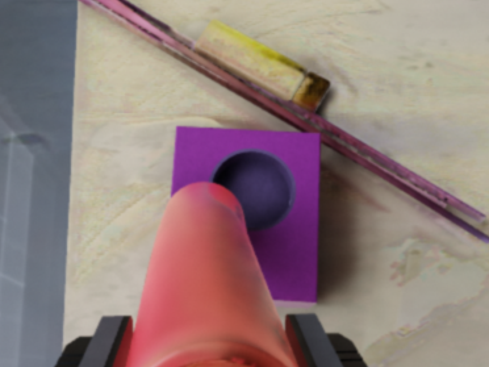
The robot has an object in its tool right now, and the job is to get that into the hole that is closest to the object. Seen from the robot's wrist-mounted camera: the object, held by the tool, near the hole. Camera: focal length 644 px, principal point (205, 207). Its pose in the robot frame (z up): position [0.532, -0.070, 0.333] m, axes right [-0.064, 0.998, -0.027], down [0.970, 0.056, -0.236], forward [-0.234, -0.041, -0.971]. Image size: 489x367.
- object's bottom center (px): (203, 220)
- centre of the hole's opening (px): (252, 189)
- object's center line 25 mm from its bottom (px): (204, 232)
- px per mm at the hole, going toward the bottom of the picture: 2.0
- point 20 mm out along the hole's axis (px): (254, 177)
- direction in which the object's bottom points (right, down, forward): [-0.02, -0.18, 0.98]
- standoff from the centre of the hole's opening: 0.85 cm
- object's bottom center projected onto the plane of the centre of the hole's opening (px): (204, 224)
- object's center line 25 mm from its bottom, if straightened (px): (202, 208)
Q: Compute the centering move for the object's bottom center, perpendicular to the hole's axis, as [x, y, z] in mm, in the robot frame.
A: [-18.6, 21.8, 0.0]
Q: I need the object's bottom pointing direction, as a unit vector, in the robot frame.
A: [-0.40, -0.07, -0.91]
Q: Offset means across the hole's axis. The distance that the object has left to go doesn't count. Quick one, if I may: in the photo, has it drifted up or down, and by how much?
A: Down, 17.2 mm
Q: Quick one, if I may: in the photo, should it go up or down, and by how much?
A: Up, 17.2 mm
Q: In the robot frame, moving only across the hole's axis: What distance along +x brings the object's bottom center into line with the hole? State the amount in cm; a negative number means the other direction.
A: -1.86
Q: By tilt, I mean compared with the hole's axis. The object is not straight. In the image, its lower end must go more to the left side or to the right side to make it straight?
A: right
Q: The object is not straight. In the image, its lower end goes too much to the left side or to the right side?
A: left
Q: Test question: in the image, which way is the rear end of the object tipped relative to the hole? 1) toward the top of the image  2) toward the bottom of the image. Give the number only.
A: 2
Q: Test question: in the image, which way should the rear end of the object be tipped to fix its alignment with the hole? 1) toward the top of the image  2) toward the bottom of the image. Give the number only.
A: 1
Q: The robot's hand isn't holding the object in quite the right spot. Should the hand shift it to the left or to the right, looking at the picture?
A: It should shift it to the right.
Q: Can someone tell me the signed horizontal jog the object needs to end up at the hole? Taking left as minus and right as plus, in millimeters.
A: +22.9 mm
